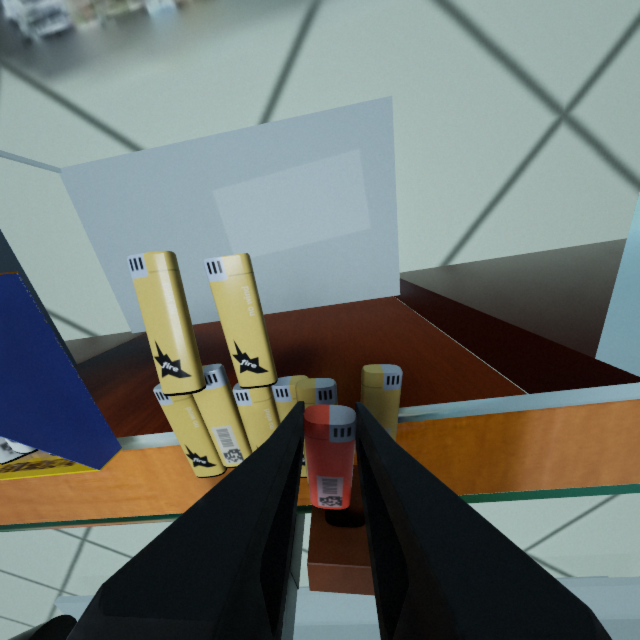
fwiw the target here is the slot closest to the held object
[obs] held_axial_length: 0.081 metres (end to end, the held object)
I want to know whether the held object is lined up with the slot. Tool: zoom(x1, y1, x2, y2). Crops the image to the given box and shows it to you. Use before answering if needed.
zoom(200, 310, 450, 560)
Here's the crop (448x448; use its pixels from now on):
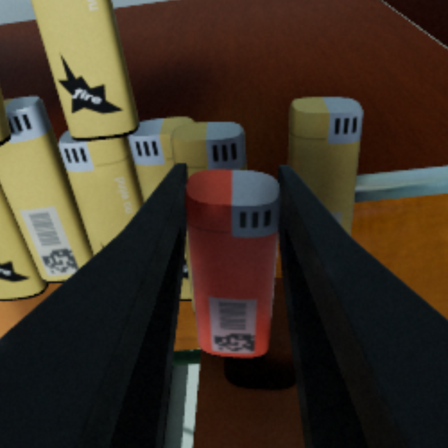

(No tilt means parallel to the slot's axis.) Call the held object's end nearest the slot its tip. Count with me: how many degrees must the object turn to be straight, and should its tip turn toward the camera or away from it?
10 degrees, toward the camera.

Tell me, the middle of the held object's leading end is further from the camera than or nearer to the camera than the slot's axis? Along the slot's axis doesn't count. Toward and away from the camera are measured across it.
further

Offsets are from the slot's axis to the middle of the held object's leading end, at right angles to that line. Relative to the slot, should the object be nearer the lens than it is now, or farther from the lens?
Nearer
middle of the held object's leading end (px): [233, 339]
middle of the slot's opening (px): [260, 368]
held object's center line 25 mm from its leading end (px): [233, 302]
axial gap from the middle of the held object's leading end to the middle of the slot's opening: 10.0 mm
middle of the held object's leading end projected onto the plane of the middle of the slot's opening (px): [234, 358]
